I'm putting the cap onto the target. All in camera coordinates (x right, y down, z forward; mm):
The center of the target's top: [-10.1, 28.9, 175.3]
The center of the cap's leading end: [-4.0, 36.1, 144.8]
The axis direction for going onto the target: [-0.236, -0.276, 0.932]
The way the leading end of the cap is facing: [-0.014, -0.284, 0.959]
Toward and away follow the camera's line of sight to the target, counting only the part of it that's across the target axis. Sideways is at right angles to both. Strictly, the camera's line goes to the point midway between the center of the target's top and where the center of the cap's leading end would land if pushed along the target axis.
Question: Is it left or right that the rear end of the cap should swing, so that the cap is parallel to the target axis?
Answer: right

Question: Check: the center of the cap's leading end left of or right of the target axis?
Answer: left

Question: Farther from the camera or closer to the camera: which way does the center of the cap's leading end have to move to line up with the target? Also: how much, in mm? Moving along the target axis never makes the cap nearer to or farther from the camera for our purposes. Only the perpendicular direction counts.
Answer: farther, 2.2 mm
